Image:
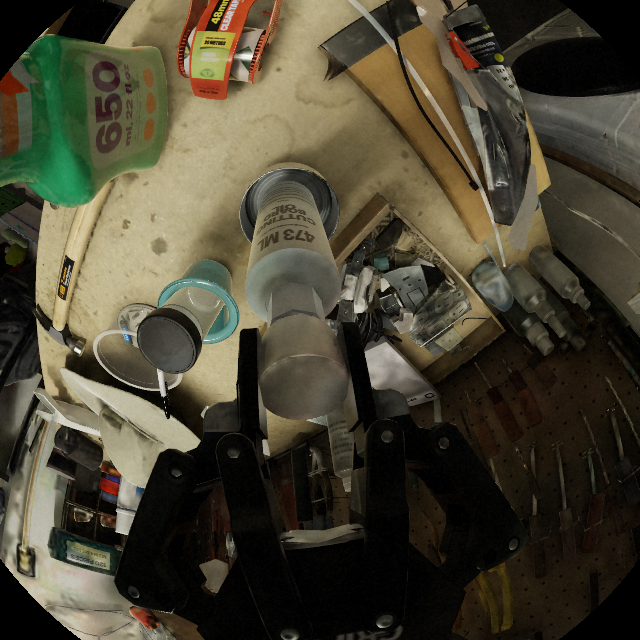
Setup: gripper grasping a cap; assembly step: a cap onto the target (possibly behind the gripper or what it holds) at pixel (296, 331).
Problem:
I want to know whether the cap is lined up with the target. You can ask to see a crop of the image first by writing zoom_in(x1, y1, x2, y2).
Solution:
zoom_in(190, 220, 390, 420)
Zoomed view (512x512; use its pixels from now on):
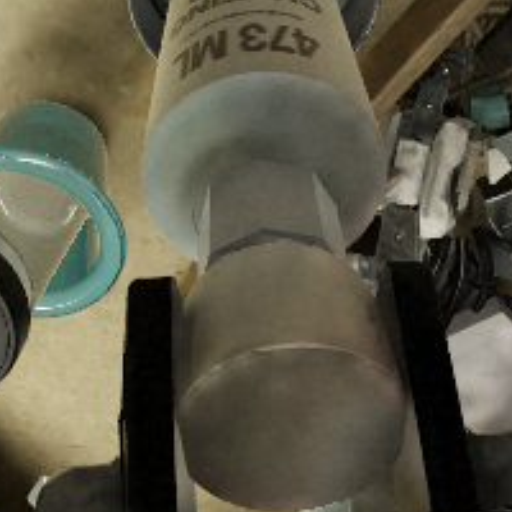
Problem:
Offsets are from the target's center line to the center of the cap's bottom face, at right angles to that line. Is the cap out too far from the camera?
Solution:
No
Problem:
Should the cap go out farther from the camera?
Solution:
Yes
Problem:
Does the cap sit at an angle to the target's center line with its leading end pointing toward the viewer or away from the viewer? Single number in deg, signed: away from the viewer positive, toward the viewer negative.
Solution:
12
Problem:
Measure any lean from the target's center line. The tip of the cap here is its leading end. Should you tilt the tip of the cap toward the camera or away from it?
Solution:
toward
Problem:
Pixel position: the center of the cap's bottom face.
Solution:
(278, 328)
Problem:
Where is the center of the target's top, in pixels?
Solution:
(273, 286)
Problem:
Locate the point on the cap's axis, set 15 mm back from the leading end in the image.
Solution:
(286, 389)
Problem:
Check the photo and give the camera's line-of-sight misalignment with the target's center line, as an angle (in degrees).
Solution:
45
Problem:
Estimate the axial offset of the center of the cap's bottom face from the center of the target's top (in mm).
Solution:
11
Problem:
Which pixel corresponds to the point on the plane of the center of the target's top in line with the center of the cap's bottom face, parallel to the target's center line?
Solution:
(274, 279)
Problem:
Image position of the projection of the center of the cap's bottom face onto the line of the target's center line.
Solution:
(277, 334)
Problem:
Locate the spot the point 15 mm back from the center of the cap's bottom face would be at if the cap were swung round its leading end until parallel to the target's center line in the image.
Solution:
(286, 403)
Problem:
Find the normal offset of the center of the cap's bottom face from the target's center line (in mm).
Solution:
2
